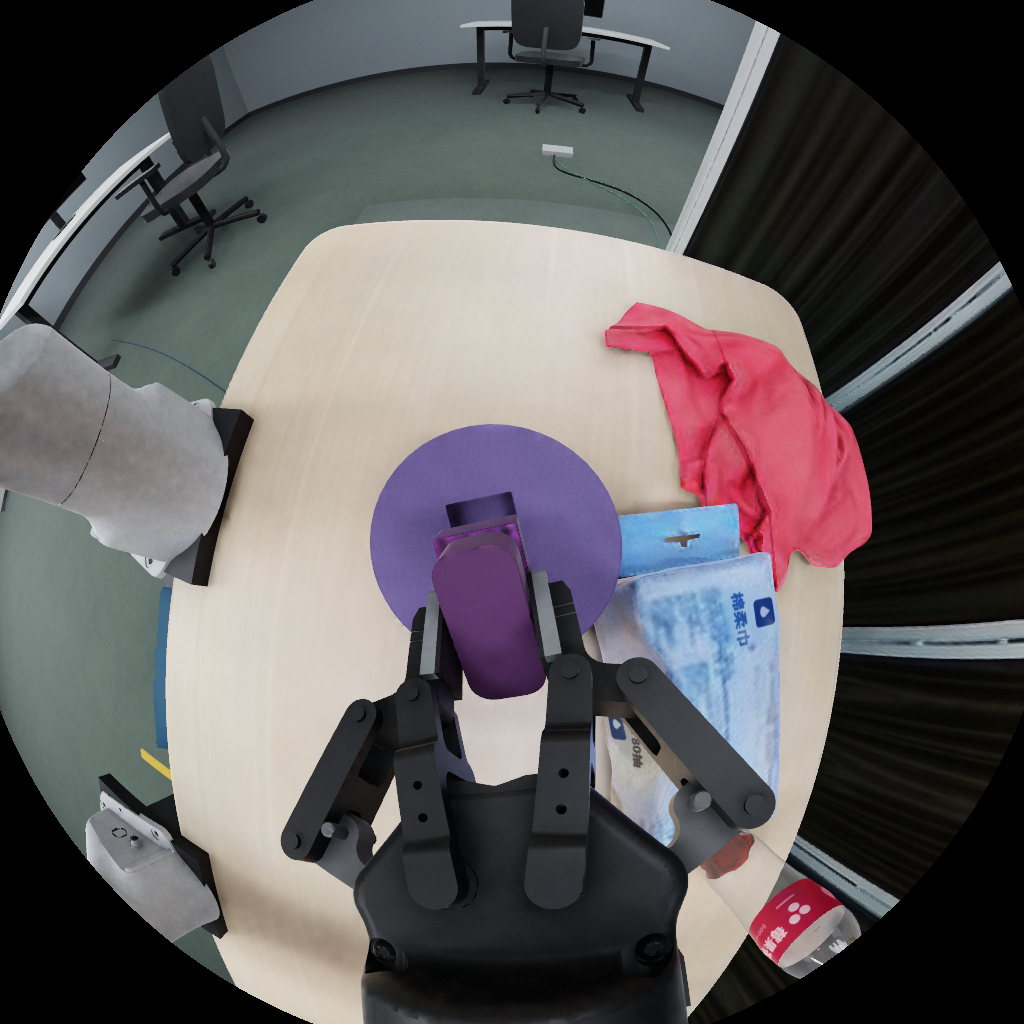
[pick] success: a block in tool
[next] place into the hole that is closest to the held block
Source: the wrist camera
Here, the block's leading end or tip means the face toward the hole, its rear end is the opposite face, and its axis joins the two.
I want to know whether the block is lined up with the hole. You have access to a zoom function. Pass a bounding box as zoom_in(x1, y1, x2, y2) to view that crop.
zoom_in(330, 420, 640, 730)
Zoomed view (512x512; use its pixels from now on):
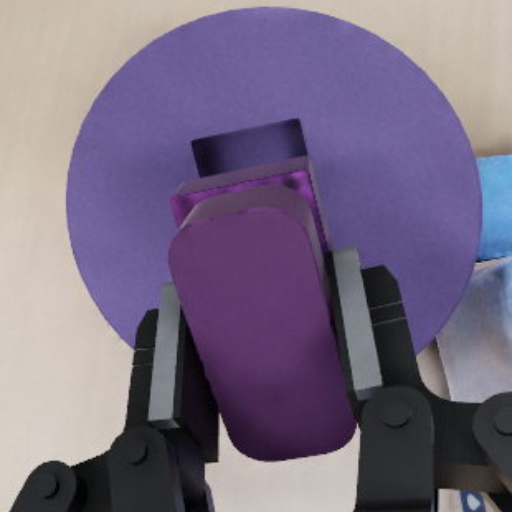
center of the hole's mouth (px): [268, 227]
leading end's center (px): [277, 286]
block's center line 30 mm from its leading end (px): [267, 345]
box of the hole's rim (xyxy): [190, 116, 342, 325]
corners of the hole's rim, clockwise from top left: [190, 140], [299, 116], [342, 307], [240, 325]
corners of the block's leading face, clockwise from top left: [182, 181], [310, 152], [363, 377], [249, 397]
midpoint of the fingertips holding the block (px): [269, 310]
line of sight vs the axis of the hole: 19 degrees
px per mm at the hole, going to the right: 3.0
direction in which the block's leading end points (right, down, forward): [0.03, -0.21, 0.98]
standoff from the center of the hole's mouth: 51.2 mm
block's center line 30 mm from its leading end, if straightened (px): [266, 344]
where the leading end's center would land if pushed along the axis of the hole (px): [288, 222]
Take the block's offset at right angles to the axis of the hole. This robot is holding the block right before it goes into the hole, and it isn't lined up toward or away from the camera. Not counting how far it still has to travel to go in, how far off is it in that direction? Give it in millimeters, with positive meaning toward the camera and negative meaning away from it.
+3.3 mm
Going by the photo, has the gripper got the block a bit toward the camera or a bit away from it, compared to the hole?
A bit toward the camera, 3.3 mm.
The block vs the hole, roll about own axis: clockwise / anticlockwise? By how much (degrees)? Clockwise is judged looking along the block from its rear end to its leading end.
anticlockwise, 1 degree
